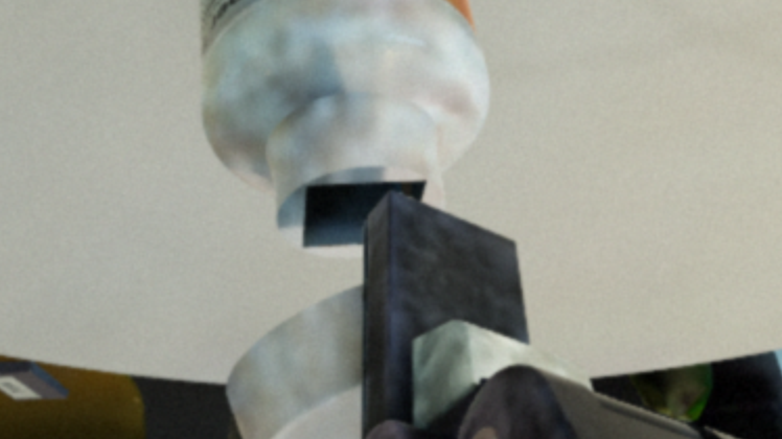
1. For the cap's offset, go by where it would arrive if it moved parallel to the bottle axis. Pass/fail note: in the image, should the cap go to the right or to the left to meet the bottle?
To the right

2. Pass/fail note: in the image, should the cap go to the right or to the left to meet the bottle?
To the right

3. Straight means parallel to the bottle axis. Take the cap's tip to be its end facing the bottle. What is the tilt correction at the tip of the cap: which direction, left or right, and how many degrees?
Right, 16°

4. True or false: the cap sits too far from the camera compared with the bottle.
False
